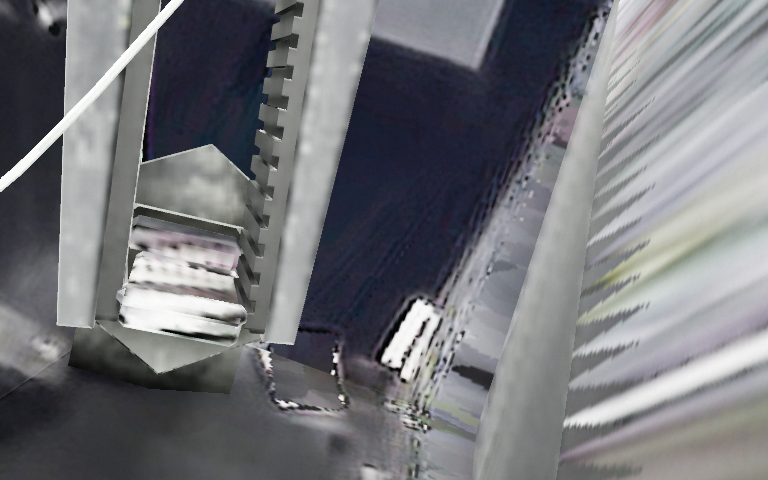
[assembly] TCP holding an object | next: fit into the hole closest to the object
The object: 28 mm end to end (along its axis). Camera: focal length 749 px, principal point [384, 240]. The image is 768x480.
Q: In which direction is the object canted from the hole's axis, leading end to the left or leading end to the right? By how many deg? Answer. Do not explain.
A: 2.9° right
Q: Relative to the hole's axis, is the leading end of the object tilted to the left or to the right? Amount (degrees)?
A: 2.9° right
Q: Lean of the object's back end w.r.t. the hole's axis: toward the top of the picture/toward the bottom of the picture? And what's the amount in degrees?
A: 16.2° down
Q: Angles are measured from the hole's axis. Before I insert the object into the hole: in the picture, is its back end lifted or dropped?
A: Dropped
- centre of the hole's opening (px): [185, 258]
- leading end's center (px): [185, 256]
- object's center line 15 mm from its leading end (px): [181, 286]
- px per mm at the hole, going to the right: 5.9
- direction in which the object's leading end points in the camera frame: [-0.21, -0.29, 0.93]
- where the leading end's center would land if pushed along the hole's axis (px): [184, 256]
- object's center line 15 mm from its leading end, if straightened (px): [186, 259]
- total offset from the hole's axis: 0 mm
